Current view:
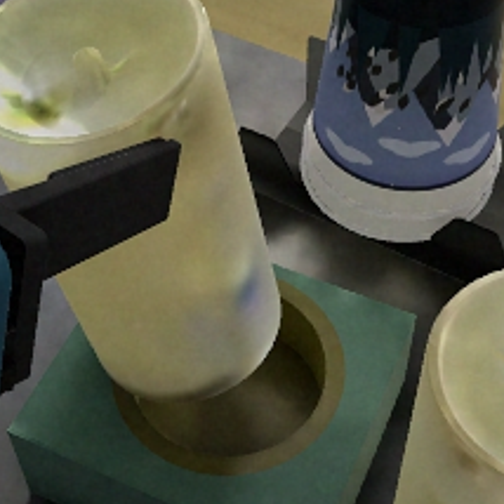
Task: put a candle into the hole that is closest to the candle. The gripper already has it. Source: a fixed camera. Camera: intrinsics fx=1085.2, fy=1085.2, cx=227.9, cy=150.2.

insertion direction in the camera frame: [0.03, 0.67, 0.75]
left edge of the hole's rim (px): (130, 373)
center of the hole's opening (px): (228, 365)
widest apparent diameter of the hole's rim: 196 px
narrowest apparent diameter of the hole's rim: 172 px

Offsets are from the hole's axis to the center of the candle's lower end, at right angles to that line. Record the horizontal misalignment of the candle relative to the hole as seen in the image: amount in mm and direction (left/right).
14.2 mm left

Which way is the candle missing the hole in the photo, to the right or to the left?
It's missing it to the left.
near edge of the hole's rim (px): (236, 456)

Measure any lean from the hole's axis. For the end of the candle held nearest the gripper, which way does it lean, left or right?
left
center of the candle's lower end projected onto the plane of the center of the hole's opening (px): (188, 330)

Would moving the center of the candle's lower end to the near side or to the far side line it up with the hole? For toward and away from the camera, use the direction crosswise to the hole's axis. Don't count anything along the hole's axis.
near side

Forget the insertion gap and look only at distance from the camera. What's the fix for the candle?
Move it toward the camera.
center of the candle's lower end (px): (187, 318)

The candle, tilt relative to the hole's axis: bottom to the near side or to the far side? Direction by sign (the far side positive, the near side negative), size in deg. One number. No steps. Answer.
0
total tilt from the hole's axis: 9°
